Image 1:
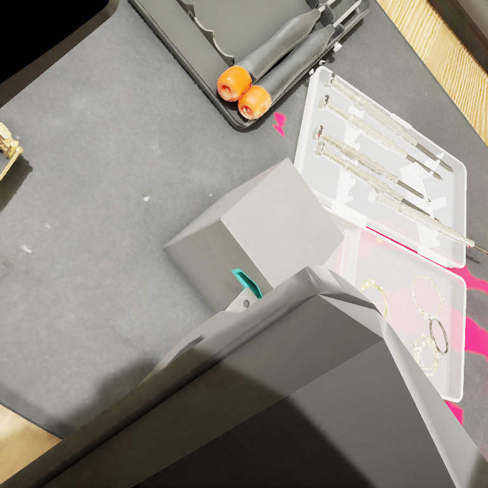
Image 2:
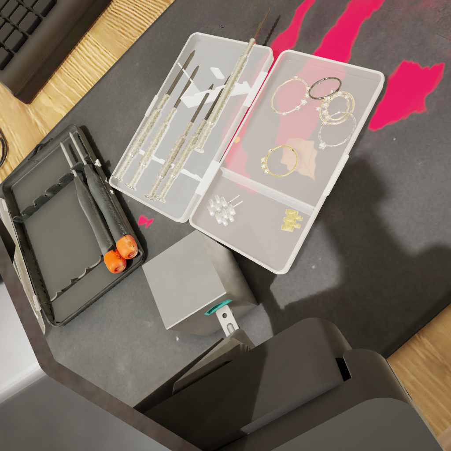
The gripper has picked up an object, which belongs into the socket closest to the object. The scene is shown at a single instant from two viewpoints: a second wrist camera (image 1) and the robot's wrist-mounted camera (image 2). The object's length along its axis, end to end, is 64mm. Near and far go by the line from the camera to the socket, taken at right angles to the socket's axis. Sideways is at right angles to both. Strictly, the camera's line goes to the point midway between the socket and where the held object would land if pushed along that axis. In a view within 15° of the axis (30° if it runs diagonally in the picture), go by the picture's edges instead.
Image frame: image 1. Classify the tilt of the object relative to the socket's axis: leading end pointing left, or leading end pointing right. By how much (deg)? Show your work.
Leading end at [253, 294]
10 mm back along its center line: [232, 317]
If it were straight, that would be at [232, 317]
The difference has a component of 0.2 px right
At about 3.61 px/mm, that's 0.2 / 3.61 = 0.1 mm
Its tail end leans asin(0.1 / 10) = 1° that way, so its leading end points left
So: 1 deg left

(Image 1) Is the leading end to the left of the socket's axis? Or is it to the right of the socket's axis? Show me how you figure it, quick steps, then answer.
Leading end at [253, 294], socket at [250, 286]
Gap along the axis ≈ 1.4 mm
Pushed straight in, it lands at [256, 291]
Its miss has a component of 8.0 px right
Scale that way ≈ 3.43 px/mm
Offset = 8.0 / 3.43 = 2.3 mm
So: Right
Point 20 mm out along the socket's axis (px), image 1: [206, 334]
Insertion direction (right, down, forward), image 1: [0.60, -0.59, 0.54]
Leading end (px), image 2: [221, 307]
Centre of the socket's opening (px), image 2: [217, 307]
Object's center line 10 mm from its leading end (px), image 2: [231, 327]
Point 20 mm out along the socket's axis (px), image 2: [236, 349]
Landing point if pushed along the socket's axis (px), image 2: [220, 304]

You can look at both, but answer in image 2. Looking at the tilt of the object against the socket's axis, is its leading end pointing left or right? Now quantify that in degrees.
0 deg
